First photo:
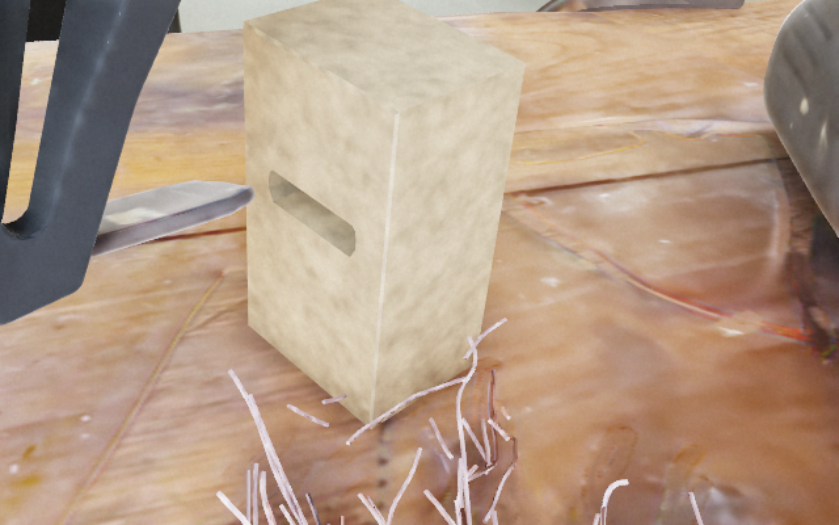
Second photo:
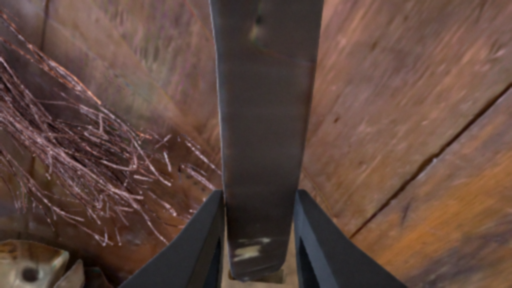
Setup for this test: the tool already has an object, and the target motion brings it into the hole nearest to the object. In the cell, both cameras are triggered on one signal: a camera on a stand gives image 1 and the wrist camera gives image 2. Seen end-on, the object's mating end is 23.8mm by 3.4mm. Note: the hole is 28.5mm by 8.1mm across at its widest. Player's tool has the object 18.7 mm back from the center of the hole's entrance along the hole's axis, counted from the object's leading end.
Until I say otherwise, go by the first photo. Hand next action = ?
Tilt the object's rear end 5 degrees toward the bottom of the picture and 4 degrees to the far side, pivoting on its leading end. Roll it 21 degrees clockwise, as seen from its rear end. Move the object 10 mm toward the bottom of the picture and 8 mm to the far side. Then push it straight in.
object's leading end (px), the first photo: x=234, y=189
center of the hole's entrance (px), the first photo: x=310, y=213
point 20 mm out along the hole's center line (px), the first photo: x=231, y=247
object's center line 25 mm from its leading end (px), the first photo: x=116, y=223
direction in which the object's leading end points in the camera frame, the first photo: [0.70, -0.28, 0.66]
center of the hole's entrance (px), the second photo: x=257, y=274
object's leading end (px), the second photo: x=257, y=276
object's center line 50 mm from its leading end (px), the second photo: x=259, y=202
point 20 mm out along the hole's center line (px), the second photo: x=258, y=248
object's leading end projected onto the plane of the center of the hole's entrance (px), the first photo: x=311, y=159
